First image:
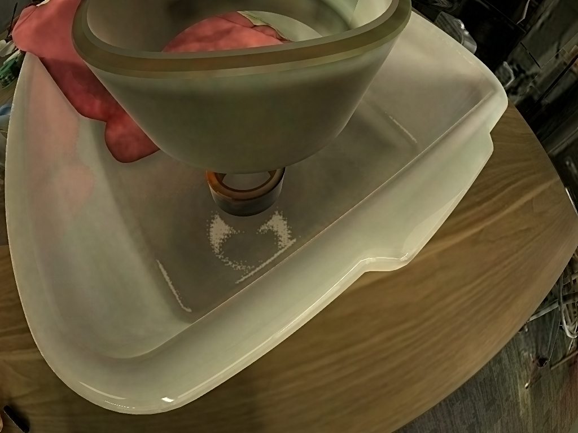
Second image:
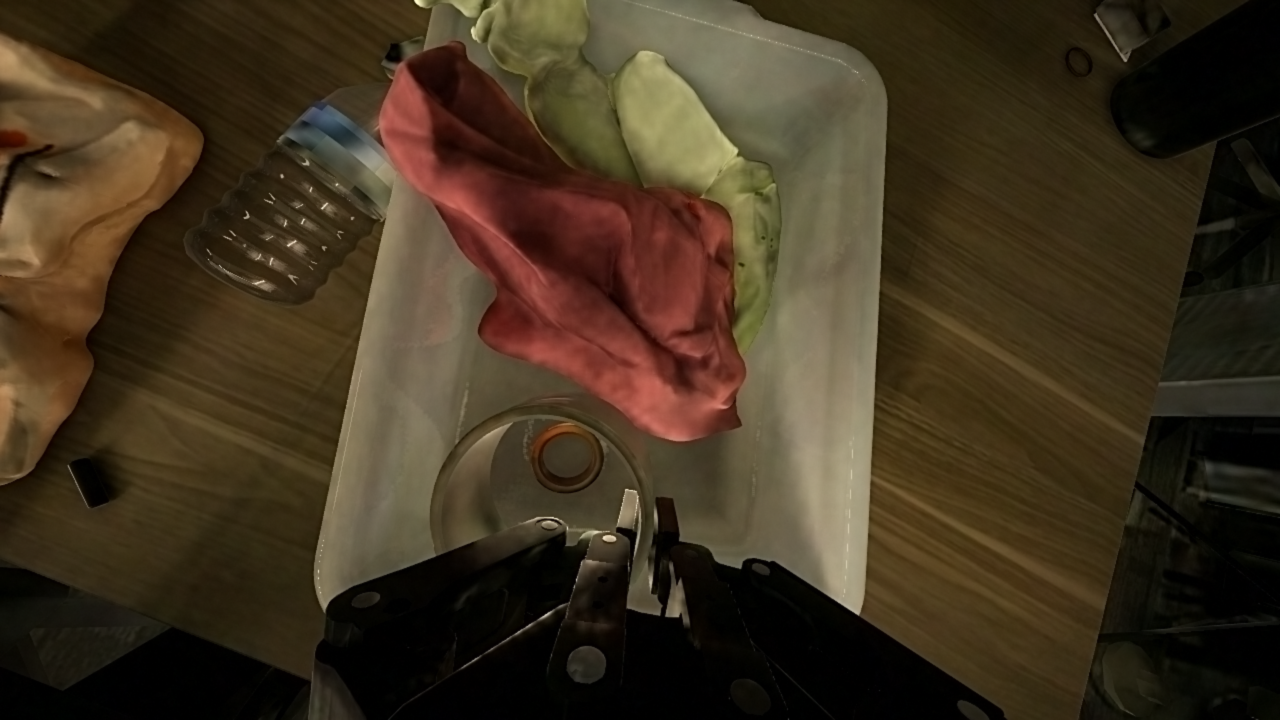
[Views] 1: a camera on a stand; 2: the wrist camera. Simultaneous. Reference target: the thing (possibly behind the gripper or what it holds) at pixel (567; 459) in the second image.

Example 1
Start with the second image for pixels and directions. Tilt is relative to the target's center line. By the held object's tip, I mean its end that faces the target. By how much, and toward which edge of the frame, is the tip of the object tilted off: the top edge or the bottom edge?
9° toward the top edge

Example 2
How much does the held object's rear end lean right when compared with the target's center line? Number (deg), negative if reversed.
-11

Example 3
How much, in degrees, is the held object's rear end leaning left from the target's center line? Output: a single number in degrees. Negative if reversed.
11

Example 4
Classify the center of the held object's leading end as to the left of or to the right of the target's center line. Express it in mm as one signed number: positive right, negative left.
-0.3
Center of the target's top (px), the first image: x=246, y=165
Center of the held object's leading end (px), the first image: x=243, y=67
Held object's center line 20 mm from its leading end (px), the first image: x=240, y=26
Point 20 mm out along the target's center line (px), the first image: x=245, y=143
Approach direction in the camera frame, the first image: [-0.12, 0.39, 0.91]
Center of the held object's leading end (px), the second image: x=566, y=479
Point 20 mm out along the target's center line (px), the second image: x=567, y=464
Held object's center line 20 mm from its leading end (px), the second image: x=556, y=494
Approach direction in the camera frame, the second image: [-0.17, 0.11, 0.98]
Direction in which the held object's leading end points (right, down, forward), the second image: [0.02, -0.04, 1.00]
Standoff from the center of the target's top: 66.9 mm
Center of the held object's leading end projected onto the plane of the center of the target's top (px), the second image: x=567, y=459
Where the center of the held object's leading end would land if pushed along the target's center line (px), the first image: x=245, y=165

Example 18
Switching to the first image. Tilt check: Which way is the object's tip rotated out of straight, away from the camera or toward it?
The tip is rotated 14° away from the camera.
